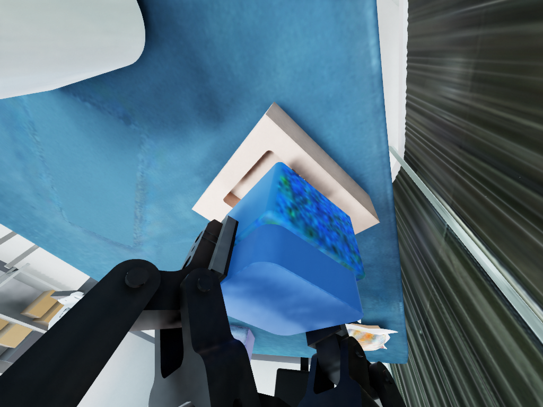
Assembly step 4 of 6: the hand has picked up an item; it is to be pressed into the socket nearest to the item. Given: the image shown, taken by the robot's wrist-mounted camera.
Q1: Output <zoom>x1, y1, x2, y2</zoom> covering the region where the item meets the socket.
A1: <zoom>160, 80, 430, 350</zoom>
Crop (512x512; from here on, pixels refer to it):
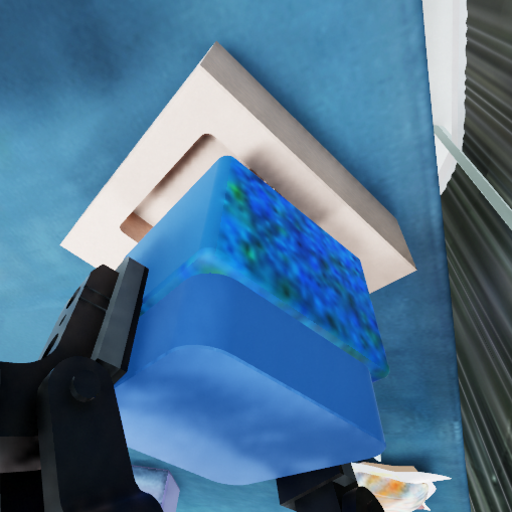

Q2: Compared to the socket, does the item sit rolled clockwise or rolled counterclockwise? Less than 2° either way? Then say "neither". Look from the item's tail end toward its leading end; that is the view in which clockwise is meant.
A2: neither

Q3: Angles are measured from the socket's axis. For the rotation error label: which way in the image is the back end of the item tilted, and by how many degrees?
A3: Right, 2°

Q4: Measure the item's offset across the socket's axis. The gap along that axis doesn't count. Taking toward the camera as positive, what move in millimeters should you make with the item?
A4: -6 mm

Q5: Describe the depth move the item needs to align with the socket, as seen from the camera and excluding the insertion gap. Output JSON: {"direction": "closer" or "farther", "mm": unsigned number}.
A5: {"direction": "farther", "mm": 6}

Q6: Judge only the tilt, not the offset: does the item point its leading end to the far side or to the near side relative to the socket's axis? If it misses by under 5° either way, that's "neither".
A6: neither

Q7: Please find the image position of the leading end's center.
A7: (236, 261)

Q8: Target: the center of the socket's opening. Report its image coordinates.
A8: (216, 231)

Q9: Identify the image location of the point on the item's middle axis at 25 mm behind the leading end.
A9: (230, 316)

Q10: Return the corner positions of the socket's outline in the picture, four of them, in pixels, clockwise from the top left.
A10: (206, 129), (326, 235), (223, 302), (116, 228)

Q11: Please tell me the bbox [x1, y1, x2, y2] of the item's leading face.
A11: [121, 150, 364, 333]

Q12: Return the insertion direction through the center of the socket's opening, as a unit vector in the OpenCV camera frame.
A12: [0.16, -0.62, 0.77]

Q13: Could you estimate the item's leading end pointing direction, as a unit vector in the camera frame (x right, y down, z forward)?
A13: [0.12, -0.65, 0.75]

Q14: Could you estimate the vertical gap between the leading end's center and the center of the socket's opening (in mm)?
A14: 23 mm

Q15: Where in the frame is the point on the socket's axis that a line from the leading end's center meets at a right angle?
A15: (207, 267)

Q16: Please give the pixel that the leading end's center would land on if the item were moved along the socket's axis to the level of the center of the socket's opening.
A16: (241, 224)

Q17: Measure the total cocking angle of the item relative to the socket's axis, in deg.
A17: 2°
